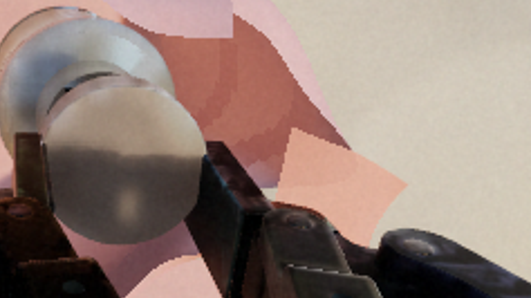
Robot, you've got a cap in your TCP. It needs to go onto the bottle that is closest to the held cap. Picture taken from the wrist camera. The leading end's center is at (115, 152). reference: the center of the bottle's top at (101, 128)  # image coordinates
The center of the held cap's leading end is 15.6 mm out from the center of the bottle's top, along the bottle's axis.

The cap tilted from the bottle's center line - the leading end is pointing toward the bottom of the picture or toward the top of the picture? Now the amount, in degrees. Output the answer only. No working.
up, 2°

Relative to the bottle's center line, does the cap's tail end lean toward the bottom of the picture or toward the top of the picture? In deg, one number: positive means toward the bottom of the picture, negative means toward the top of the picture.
2

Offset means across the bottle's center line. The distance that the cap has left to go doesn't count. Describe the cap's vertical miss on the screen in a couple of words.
Too far down

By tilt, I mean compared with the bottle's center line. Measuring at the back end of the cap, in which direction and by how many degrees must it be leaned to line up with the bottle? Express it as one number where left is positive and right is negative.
-5°

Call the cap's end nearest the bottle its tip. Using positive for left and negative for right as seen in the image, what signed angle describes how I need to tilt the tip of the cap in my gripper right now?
5°

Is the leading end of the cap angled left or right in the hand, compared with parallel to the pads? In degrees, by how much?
right, 3°
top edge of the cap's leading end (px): (118, 75)
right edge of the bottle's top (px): (158, 127)
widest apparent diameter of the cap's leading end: 159 px
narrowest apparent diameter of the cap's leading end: 149 px
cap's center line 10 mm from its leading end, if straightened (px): (124, 163)
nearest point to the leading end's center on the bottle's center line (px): (113, 142)
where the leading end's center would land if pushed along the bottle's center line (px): (103, 136)
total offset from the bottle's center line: 2.6 mm
